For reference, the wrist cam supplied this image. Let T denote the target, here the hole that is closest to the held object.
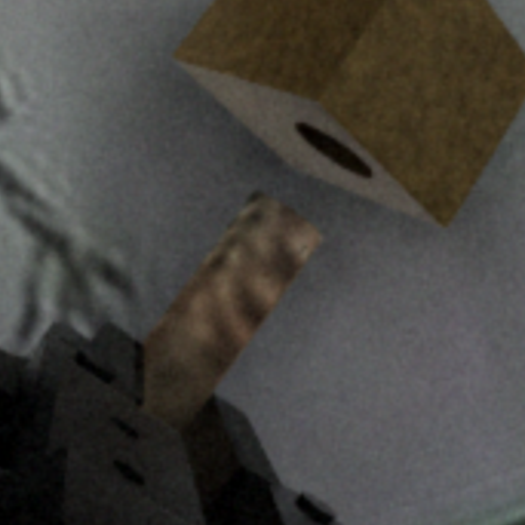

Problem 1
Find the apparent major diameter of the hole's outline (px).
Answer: 93
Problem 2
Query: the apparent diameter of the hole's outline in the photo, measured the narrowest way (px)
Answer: 20
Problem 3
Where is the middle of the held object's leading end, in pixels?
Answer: (289, 213)
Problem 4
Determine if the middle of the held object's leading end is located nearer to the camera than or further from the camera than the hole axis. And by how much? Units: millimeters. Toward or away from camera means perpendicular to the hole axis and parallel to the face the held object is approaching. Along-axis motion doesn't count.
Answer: Unclear from this view: somewhere between 2.0 mm nearer and 8.0 mm further. A closer look or another angle would help.
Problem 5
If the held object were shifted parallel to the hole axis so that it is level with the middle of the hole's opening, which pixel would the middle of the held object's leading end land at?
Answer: (331, 153)
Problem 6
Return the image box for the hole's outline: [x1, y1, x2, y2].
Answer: [295, 122, 373, 177]
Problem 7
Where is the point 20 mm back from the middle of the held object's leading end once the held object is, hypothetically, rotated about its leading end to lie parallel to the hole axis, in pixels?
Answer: (216, 314)
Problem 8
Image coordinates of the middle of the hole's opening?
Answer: (333, 150)
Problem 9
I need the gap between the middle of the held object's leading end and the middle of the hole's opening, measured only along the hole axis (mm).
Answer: 12.0
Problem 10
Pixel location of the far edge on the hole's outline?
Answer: (328, 158)
